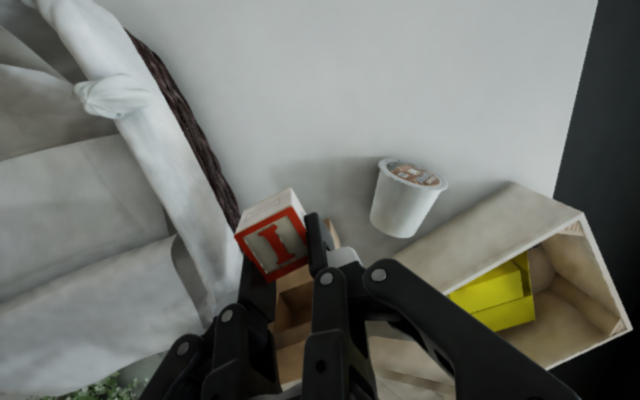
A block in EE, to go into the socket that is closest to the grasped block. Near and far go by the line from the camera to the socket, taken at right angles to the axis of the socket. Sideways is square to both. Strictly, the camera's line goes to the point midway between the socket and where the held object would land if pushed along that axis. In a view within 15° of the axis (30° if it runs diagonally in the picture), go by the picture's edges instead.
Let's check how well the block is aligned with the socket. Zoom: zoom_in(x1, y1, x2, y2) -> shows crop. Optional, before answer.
zoom_in(230, 160, 430, 360)
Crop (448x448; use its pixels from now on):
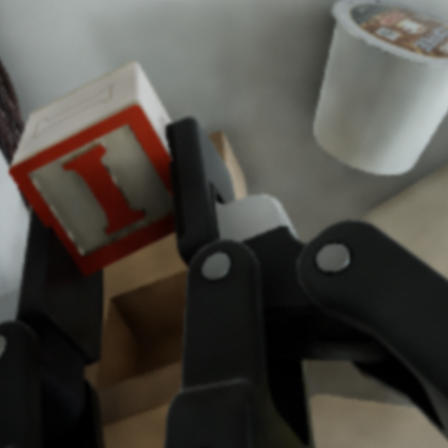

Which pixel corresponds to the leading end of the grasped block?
(141, 211)

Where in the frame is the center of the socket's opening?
(158, 320)

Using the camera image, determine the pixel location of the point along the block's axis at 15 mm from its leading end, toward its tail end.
(109, 160)

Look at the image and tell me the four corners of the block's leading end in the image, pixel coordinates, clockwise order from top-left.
(89, 207), (190, 156), (205, 217), (81, 278)

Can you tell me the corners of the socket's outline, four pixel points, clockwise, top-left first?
(109, 298), (212, 260), (217, 348), (93, 391)

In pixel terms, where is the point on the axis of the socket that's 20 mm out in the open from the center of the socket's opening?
(121, 257)

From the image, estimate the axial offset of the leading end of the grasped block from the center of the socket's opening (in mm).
26.9

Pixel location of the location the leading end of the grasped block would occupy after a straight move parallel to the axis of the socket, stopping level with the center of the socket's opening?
(187, 296)

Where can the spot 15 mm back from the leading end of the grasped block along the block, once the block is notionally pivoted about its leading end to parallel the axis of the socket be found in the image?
(112, 159)

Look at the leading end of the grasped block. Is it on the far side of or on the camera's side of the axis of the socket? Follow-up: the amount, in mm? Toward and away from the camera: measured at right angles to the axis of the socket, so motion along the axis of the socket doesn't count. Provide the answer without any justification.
1.6 mm to the far side

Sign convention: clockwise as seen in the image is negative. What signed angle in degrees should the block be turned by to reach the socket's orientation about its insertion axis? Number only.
-6

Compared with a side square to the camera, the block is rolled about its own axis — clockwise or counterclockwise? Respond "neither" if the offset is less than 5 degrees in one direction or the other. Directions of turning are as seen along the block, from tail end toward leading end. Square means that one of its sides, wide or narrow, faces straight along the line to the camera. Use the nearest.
clockwise

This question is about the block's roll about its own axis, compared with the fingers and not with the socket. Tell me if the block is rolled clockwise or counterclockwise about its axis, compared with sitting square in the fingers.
counterclockwise

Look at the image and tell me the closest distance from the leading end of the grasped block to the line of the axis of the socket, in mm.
9.1

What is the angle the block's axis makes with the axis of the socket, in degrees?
3
